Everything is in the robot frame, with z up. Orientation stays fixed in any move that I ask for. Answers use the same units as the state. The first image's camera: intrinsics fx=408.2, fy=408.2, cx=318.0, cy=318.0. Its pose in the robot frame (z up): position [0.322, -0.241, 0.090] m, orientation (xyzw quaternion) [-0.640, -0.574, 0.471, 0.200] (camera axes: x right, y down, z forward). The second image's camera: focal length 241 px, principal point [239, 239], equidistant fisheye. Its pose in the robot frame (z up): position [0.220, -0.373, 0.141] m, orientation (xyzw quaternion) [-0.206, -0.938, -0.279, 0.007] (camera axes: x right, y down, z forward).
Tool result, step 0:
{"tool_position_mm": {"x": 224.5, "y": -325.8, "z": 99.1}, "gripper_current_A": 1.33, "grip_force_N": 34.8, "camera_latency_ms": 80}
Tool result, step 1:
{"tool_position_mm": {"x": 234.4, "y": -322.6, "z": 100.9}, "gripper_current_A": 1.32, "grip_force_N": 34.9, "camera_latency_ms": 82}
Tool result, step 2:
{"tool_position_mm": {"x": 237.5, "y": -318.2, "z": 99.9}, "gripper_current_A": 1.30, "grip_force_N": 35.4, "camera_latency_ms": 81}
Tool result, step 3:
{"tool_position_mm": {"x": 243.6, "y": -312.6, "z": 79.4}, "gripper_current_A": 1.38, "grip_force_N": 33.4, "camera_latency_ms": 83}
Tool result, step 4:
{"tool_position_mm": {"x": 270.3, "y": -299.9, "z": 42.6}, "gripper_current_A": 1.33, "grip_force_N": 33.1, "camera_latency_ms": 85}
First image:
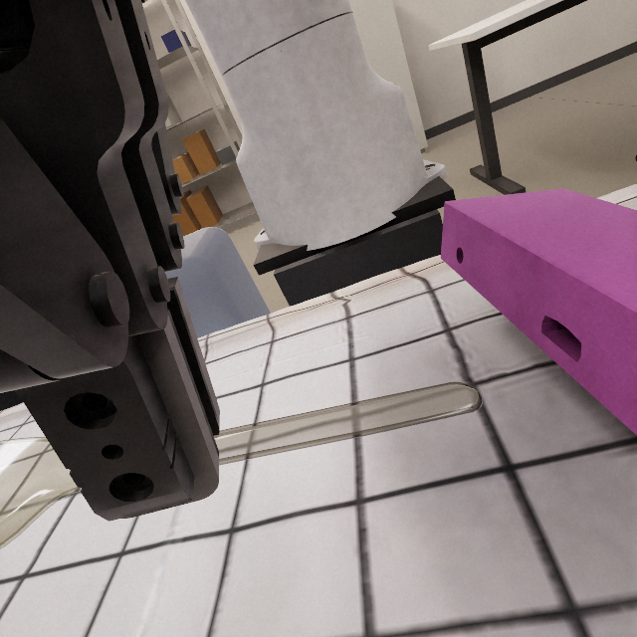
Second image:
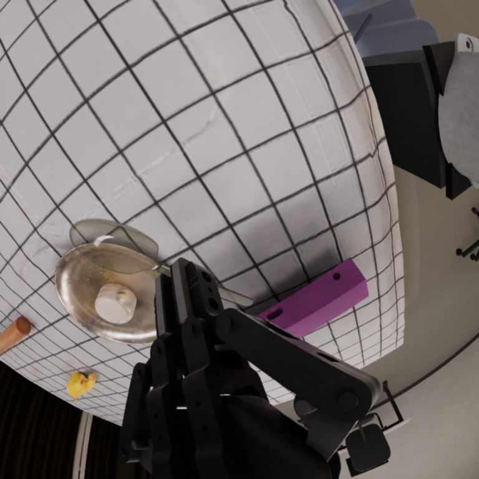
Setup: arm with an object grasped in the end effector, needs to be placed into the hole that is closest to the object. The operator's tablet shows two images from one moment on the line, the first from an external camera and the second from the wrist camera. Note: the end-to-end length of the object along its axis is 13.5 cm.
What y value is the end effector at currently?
-299.9 mm
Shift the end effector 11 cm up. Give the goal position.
{"x": 270.3, "y": -299.9, "z": 152.6}
